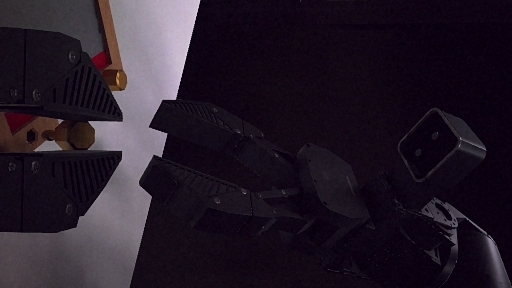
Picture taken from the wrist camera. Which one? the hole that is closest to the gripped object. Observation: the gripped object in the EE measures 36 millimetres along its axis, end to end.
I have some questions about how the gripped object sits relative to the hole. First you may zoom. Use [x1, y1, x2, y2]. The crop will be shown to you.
[0, 90, 120, 210]
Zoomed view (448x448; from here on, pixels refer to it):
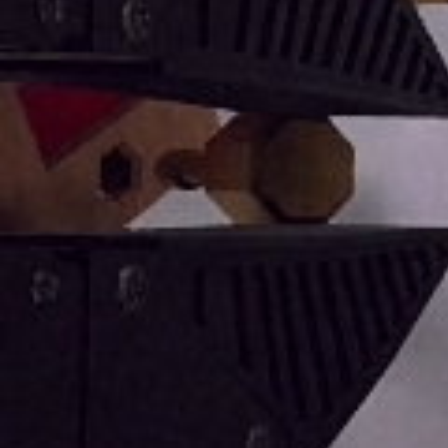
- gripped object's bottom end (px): [161, 169]
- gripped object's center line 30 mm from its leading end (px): [280, 169]
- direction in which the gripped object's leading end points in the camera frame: [-0.82, -0.01, 0.57]
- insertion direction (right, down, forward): [-0.99, -0.04, 0.15]
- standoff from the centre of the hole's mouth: 7.8 mm
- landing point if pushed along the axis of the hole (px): [112, 167]
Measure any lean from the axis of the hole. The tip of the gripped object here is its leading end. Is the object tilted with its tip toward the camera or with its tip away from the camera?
It's tilted 26° with its tip away from the camera.
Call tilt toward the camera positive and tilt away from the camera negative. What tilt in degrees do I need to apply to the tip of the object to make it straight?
+26°
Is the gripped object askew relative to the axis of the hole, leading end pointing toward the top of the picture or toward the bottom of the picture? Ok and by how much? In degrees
down, 1°
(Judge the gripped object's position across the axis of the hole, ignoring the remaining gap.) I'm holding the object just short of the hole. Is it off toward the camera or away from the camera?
It's off toward the camera.
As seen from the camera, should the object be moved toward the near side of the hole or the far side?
far
